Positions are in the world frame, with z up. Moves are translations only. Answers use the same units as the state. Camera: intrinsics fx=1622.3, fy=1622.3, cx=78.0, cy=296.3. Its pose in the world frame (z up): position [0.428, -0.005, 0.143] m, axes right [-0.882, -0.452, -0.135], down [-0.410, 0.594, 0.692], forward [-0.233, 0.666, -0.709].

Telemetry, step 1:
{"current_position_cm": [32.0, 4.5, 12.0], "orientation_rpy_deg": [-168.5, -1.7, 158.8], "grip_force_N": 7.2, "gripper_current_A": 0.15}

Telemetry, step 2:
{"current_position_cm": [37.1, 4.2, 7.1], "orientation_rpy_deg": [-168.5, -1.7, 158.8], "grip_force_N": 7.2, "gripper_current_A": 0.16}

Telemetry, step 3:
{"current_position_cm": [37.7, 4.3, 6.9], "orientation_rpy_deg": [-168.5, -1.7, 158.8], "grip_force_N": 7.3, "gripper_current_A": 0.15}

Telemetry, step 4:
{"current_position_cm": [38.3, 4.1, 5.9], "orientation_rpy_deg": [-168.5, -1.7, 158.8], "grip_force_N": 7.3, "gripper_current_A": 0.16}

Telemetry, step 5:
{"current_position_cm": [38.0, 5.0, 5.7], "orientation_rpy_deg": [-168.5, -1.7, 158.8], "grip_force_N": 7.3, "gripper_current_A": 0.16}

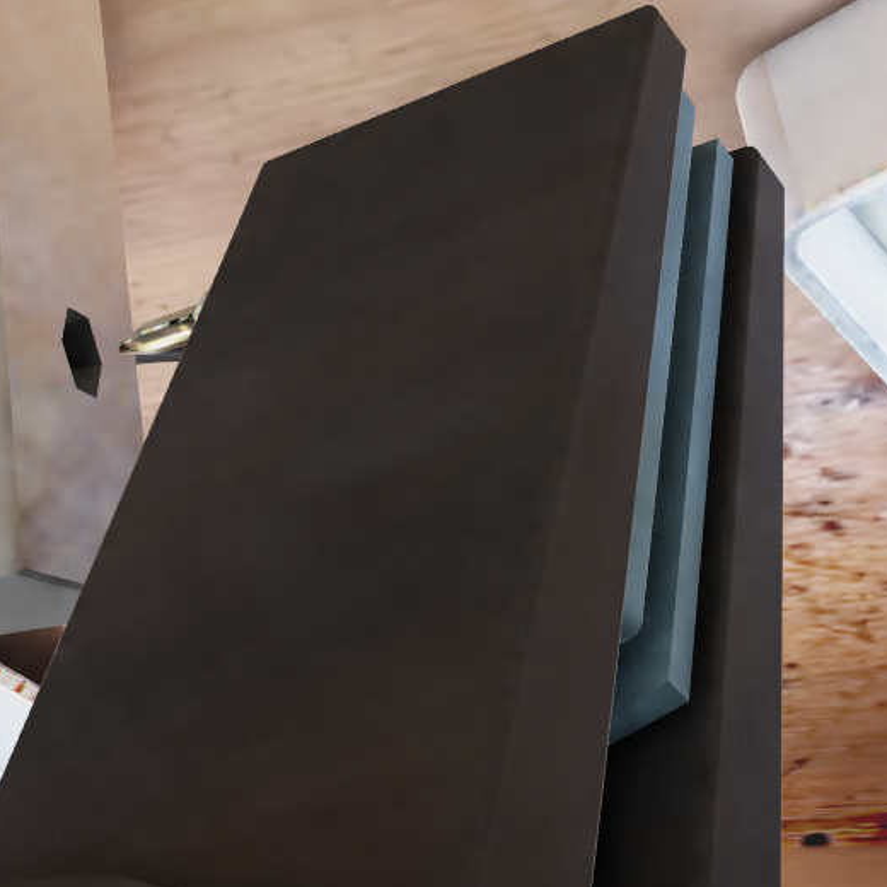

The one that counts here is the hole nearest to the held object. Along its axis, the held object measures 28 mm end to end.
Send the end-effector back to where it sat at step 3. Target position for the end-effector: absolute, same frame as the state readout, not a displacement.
[37.7, 4.3, 6.9]

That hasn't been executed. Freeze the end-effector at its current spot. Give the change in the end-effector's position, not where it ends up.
[0.0, 0.0, 0.0]

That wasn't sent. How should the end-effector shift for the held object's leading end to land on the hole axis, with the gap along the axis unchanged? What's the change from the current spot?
[0.1, -0.1, 0.0]
